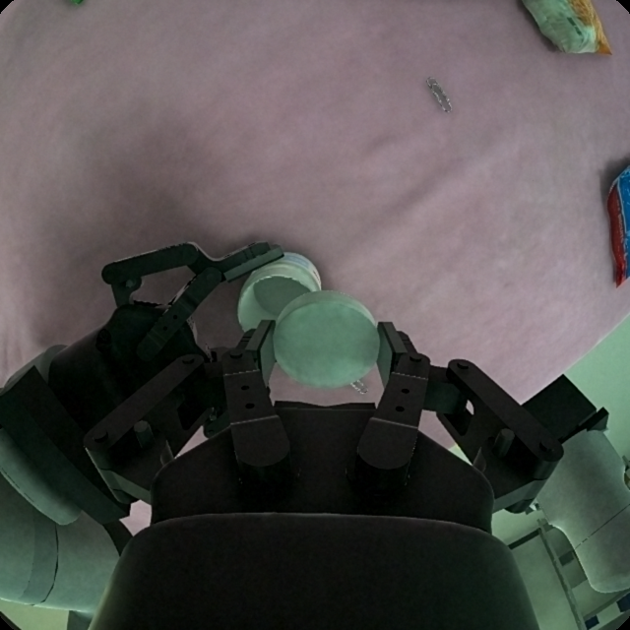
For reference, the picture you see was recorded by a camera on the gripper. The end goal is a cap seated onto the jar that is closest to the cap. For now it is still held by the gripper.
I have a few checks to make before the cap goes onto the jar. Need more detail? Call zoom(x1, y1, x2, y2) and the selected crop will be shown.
zoom(190, 220, 460, 490)
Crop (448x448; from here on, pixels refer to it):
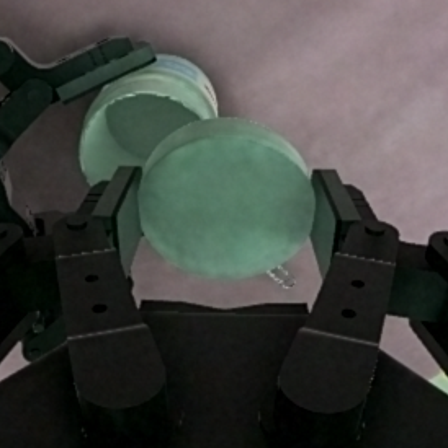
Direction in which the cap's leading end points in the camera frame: [0.05, -0.50, 0.86]

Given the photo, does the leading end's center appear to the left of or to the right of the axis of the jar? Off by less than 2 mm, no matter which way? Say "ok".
Right

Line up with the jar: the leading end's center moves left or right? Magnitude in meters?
0.0268 m left

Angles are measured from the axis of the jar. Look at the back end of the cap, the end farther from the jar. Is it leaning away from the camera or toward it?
Away

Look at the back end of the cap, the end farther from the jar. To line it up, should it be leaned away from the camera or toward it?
Toward it
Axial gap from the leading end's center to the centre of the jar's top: 0.0076 m
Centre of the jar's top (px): (145, 156)

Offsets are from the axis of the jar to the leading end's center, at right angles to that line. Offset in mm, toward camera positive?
-7.4 mm

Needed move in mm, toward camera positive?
7.4 mm

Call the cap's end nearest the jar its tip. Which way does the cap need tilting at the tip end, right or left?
Left

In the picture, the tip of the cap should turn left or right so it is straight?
left
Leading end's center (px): (225, 191)
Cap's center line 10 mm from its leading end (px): (225, 209)
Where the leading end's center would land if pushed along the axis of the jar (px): (224, 180)
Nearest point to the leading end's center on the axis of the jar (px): (143, 166)
